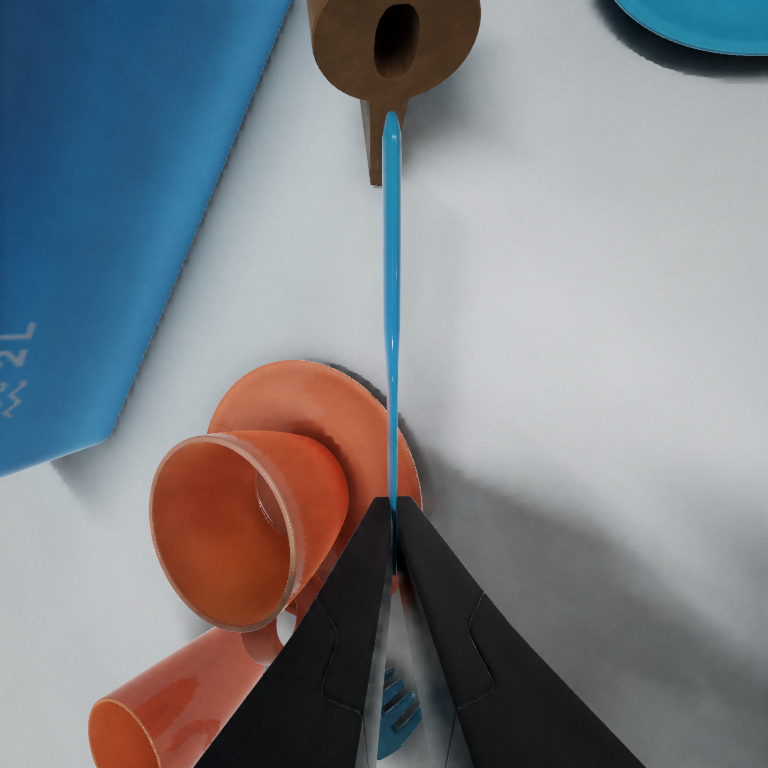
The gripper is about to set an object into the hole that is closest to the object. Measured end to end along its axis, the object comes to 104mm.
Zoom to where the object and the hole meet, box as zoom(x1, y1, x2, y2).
zoom(220, 0, 650, 430)
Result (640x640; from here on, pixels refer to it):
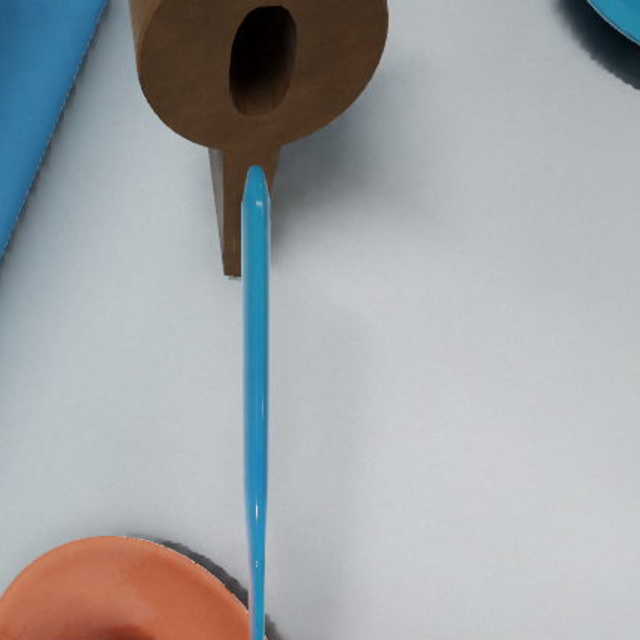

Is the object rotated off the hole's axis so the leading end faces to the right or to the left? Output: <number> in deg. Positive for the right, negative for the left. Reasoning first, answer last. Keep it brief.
Leading end at [255, 170]
50 mm back along its center line: [255, 529]
If it were straight, that would be at [299, 529]
The difference has a component of 47.0 px to the left
At about 6.75 px/mm, that's 47.0 / 6.75 = 7.0 mm
Its tail end leans asin(7.0 / 50) = 8° that way, so its leading end points to the right
Answer: 8

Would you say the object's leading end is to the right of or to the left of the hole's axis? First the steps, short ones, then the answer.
Leading end at [255, 170], hole at [262, 66]
Gap along the axis ≈ 10.3 mm
Pushed straight in, it lands at [245, 95]
Its miss has a component of 19.8 px to the left
Scale that way ≈ 7.54 px/mm
Offset = 19.8 / 7.54 = 2.6 mm
Answer: left

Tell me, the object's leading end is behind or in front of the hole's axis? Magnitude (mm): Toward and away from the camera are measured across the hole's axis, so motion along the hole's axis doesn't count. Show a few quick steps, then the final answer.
Leading end at [255, 170], hole at [262, 66]
Gap along the axis ≈ 10.3 mm
Pushed straight in, it lands at [245, 95]
Its miss has a component of 24.2 px away from the viewer
Scale that way ≈ 5.88 px/mm
Offset = 24.2 / 5.88 = 4.1 mm
Answer: 4.1 mm behind

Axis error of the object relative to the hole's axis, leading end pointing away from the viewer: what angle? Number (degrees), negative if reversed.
-9
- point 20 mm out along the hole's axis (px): [281, 221]
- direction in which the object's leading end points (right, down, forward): [0.00, -0.98, -0.20]
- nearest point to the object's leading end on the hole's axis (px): [271, 146]
